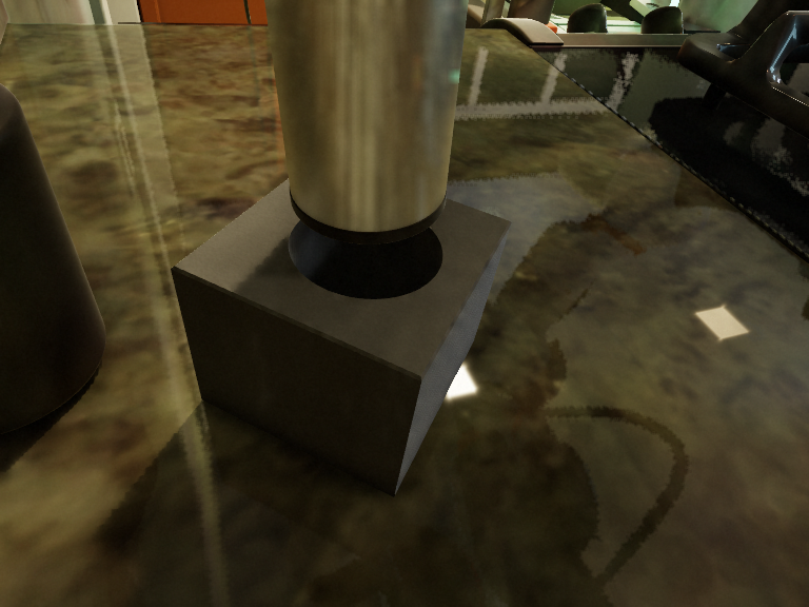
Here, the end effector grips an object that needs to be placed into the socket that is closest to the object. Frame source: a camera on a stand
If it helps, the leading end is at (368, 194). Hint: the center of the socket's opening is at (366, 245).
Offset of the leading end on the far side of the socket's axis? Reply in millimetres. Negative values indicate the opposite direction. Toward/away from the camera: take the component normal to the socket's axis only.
2
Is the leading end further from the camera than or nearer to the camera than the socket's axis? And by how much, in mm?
further, 2 mm
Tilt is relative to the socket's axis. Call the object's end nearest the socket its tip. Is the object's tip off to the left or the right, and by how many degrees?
The right, 5°
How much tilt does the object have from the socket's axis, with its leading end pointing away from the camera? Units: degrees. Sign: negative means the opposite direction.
3
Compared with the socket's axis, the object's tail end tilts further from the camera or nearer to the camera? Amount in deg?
nearer, 3°
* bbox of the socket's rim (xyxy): [288, 201, 442, 299]
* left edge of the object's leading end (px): (291, 191)
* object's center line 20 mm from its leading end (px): (367, 99)
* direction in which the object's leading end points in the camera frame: [-0.04, 0.68, 0.73]
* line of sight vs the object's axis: 54°
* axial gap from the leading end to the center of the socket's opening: 11 mm
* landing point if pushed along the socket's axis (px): (364, 239)
